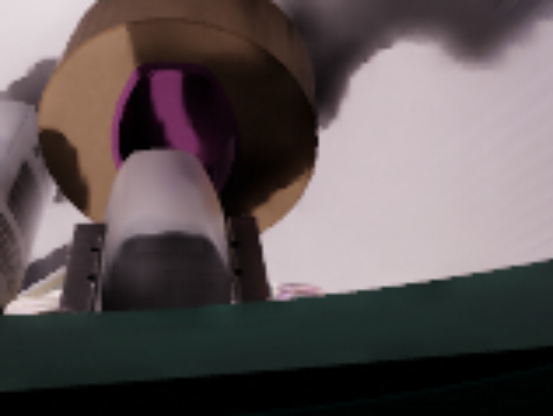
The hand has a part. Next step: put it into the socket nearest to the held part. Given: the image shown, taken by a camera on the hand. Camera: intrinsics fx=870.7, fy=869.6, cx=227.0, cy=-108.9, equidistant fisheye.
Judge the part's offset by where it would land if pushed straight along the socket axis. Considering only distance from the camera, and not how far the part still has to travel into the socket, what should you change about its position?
Move it closer to the camera

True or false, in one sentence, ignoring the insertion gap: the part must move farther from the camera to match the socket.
False, it must not move farther from the camera.

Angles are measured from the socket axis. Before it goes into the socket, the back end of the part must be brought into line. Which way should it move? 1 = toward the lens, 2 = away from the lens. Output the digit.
2

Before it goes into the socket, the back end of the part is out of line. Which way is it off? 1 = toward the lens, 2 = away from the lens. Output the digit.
1

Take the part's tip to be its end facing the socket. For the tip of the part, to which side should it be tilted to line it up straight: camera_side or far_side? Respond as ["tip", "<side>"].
["tip", "camera_side"]

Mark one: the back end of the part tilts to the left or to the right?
right
